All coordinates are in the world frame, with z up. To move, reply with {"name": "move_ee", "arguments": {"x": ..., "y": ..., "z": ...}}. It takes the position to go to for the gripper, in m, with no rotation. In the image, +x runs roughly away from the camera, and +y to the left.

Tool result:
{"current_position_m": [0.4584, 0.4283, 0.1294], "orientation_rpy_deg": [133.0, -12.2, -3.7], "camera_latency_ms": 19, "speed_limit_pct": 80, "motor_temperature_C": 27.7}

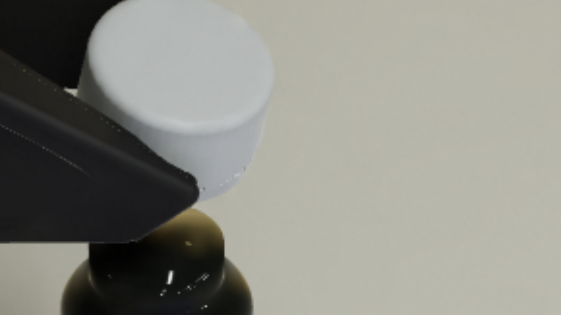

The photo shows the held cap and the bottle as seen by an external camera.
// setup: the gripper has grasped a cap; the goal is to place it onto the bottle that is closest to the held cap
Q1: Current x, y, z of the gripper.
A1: [0.4584, 0.4283, 0.1294]
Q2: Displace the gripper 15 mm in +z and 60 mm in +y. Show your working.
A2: Now at [0.4584, 0.4283, 0.1294]
Move by [0.0000, 0.0600, 0.0150]
x: 0.4584 + 0.0000 = 0.4584
y: 0.4283 + 0.0600 = 0.4883
z: 0.1294 + 0.0150 = 0.1444
Answer: {"name": "move_ee", "arguments": {"x": 0.4584, "y": 0.4883, "z": 0.1444}}
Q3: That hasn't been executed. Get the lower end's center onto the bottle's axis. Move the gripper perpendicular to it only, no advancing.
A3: {"name": "move_ee", "arguments": {"x": 0.4552, "y": 0.4292, "z": 0.1294}}
